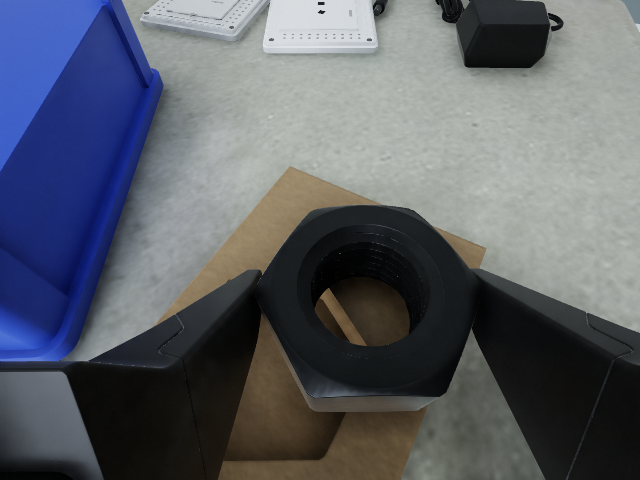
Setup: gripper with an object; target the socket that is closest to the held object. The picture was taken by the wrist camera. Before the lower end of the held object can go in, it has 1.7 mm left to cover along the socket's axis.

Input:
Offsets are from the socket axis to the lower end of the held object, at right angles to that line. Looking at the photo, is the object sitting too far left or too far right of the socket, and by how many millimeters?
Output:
Too far right, 29 mm

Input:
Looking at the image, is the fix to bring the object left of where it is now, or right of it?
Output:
The fix is to bring it left.

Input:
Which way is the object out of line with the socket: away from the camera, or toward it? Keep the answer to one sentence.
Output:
It is out of line away from the camera.

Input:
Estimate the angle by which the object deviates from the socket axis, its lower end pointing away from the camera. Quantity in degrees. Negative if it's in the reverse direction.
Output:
+2

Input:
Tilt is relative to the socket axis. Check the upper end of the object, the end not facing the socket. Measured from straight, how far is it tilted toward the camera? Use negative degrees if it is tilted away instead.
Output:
2°
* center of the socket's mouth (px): (270, 356)
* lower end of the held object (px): (359, 322)
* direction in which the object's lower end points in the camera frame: [0.00, 0.53, 0.85]
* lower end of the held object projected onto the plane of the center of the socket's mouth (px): (359, 324)
